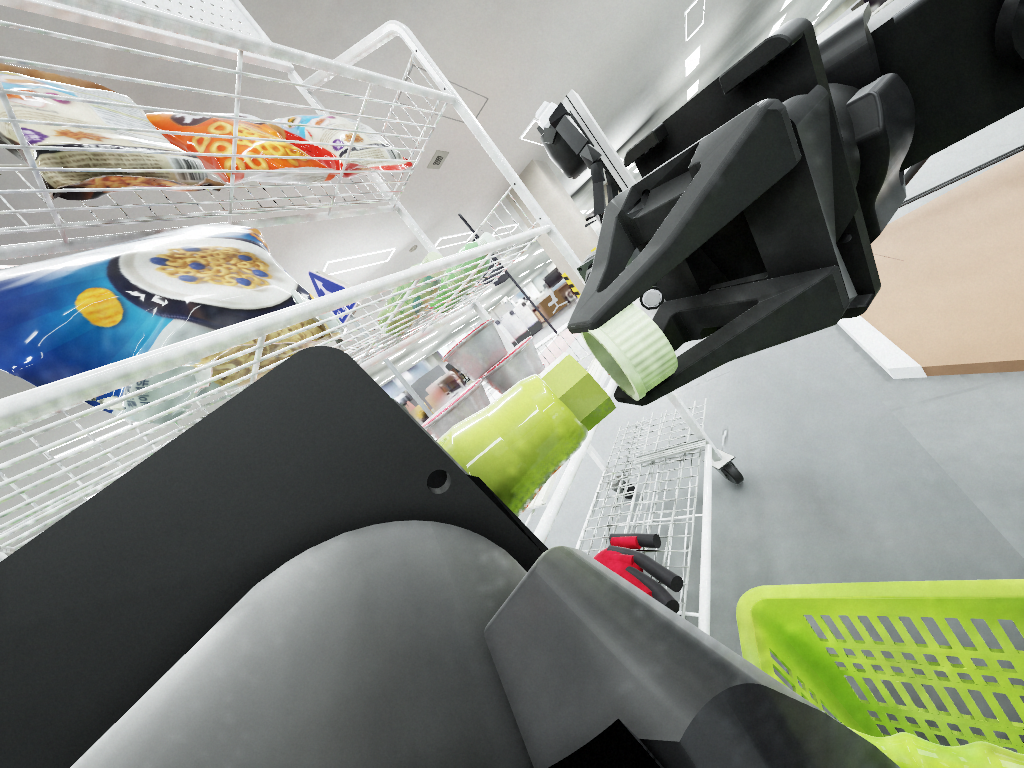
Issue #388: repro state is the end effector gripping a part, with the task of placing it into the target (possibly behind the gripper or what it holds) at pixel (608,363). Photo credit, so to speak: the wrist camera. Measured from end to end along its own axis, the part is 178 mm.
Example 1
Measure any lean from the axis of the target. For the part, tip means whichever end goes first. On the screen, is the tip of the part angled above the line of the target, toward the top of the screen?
Yes

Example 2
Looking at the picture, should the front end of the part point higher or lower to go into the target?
lower

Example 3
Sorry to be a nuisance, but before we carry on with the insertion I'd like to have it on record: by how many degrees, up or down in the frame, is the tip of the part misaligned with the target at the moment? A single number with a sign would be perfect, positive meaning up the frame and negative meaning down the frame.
+4°
